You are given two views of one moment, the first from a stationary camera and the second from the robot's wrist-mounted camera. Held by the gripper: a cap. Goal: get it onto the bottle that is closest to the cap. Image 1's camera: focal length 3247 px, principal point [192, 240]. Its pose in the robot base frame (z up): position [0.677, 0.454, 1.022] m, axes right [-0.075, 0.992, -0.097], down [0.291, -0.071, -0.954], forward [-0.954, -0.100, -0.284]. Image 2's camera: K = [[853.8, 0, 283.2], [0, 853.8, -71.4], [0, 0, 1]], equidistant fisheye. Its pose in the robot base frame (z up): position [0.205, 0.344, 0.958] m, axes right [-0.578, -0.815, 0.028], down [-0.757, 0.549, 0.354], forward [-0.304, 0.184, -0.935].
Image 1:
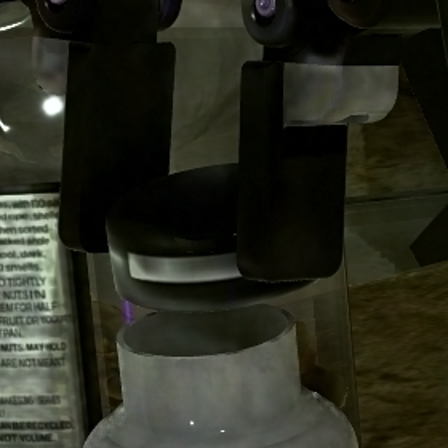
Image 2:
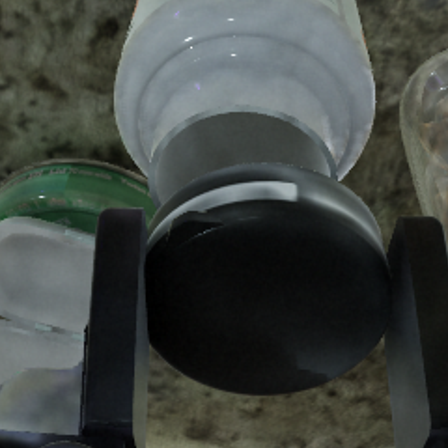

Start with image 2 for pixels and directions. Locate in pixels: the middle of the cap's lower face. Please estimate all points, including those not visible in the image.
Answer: [263, 259]
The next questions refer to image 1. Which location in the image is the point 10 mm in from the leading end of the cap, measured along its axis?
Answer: [218, 220]
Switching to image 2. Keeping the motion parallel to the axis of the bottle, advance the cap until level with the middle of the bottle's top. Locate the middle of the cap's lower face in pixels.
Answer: [262, 233]
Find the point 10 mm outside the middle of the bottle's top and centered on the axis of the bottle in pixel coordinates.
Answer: [241, 223]
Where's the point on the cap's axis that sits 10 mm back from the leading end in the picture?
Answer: [264, 298]
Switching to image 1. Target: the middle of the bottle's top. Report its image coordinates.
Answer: [205, 329]
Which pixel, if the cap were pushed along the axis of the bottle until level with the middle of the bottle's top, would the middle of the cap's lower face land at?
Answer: [230, 308]
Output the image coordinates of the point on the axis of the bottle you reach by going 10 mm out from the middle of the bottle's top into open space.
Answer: [200, 275]
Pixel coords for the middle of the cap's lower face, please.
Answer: [226, 272]
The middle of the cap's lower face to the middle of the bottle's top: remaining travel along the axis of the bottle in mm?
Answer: 6.9 mm
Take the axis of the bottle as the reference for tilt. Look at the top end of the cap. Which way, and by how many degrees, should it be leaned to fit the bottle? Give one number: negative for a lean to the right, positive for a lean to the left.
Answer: -3°
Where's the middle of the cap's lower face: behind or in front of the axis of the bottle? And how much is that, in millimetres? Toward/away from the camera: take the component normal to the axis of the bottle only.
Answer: behind, 10.3 mm
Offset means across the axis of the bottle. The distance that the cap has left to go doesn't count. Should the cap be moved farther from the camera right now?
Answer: No
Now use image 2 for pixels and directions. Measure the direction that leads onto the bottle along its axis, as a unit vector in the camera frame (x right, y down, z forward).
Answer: [-0.03, -0.35, 0.93]
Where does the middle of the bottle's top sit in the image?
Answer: [242, 184]
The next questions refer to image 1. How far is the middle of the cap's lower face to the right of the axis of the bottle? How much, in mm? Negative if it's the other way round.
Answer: 4.7
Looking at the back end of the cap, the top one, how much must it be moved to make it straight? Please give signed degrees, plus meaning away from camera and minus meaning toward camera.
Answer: +2°
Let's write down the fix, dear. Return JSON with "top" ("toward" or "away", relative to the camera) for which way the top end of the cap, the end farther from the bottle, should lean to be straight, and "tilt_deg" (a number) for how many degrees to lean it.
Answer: {"top": "away", "tilt_deg": 2}
